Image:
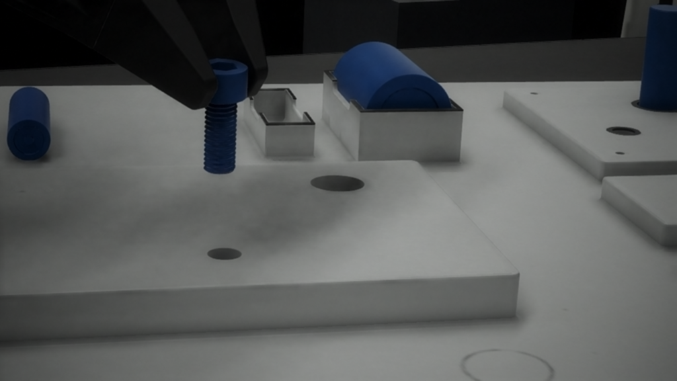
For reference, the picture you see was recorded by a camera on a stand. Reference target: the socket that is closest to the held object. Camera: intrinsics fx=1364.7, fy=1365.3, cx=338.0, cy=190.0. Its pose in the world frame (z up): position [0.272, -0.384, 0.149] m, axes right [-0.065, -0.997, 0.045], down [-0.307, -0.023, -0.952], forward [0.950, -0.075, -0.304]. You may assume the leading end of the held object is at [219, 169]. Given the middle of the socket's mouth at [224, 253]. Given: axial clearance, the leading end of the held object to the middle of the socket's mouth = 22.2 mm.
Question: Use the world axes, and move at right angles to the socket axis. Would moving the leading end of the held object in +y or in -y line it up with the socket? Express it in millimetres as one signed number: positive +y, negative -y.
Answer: -2
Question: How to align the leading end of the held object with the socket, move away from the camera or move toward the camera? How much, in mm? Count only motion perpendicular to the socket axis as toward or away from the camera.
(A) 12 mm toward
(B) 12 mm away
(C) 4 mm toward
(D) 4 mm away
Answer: C
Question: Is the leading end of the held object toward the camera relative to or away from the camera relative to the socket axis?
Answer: Away
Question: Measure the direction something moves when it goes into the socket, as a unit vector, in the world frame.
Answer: [0.00, 0.00, -1.00]
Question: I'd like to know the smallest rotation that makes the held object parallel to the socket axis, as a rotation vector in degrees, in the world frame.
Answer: [-1, 6, 0]
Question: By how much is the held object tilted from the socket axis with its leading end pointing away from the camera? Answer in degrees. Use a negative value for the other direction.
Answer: 5.9
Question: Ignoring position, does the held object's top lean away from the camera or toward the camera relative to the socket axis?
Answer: Toward
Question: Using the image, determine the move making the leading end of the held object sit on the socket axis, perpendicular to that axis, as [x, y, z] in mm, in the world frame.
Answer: [-3.9, -1.8, 0.0]
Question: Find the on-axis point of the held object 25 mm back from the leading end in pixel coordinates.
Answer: [222, 79]
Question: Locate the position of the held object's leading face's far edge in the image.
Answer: [219, 162]
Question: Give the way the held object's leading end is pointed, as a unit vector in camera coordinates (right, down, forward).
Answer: [-0.06, 0.91, 0.40]
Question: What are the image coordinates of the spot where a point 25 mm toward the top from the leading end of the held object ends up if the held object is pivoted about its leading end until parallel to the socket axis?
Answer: [221, 76]
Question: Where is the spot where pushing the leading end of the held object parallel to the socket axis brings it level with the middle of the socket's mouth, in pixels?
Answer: [217, 248]
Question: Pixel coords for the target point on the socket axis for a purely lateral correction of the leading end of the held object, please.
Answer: [226, 173]
